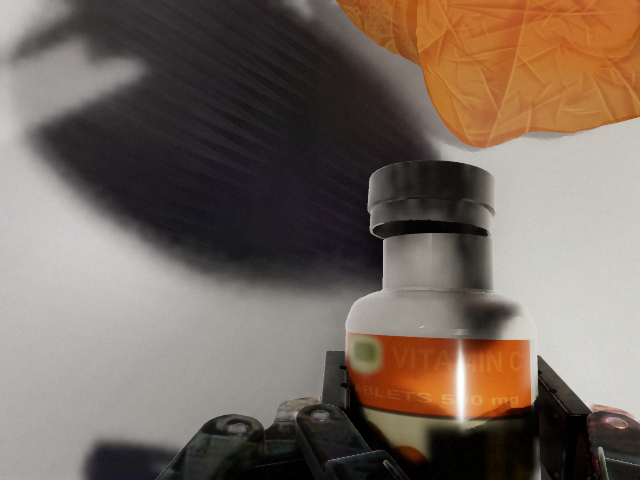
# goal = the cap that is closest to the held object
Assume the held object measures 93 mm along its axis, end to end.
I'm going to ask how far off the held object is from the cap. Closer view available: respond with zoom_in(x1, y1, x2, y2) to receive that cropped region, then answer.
zoom_in(280, 120, 640, 480)
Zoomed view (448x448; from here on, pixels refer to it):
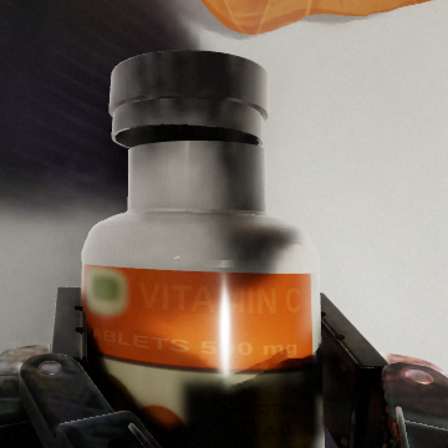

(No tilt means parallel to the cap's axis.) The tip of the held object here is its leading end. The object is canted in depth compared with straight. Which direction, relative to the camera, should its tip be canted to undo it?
Away from the camera

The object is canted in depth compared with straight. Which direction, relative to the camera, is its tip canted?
Toward the camera

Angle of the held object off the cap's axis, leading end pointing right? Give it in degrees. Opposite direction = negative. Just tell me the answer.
-3

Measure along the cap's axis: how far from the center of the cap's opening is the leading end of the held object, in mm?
3 mm

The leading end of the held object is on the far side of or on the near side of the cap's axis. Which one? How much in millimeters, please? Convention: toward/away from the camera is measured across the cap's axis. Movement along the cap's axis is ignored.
3 mm to the near side

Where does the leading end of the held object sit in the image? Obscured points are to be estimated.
[195, 151]

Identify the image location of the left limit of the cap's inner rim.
[114, 138]

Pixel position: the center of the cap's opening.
[185, 141]

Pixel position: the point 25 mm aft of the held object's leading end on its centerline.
[195, 253]

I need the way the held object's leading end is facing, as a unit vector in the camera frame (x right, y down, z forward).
[0.03, -0.99, 0.14]
